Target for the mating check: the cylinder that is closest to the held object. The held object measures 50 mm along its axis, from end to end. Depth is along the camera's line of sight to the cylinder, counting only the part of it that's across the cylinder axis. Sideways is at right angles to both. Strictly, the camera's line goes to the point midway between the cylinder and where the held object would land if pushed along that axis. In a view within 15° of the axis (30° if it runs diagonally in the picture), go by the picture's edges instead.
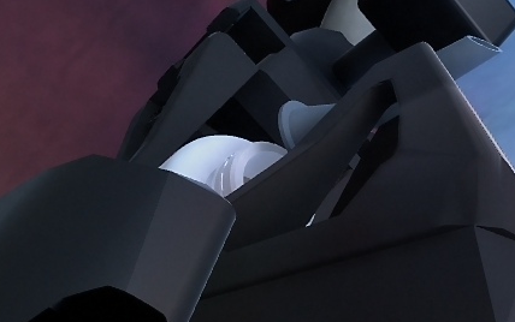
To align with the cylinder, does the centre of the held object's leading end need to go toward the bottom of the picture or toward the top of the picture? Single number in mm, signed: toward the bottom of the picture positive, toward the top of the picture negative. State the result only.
+4.4

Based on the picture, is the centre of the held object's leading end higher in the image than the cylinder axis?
yes

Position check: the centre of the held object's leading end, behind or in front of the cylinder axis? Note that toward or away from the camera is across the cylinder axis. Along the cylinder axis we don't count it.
behind

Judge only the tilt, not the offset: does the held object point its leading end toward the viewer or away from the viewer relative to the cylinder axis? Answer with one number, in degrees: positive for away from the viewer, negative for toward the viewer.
-14.6
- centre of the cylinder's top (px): [277, 187]
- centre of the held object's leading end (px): [309, 143]
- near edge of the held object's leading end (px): [290, 156]
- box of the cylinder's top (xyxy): [231, 140, 318, 237]
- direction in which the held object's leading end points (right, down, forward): [-0.81, 0.46, 0.36]
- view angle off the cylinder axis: 43.6 degrees
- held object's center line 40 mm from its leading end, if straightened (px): [434, 56]
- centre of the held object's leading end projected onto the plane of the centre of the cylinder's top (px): [288, 158]
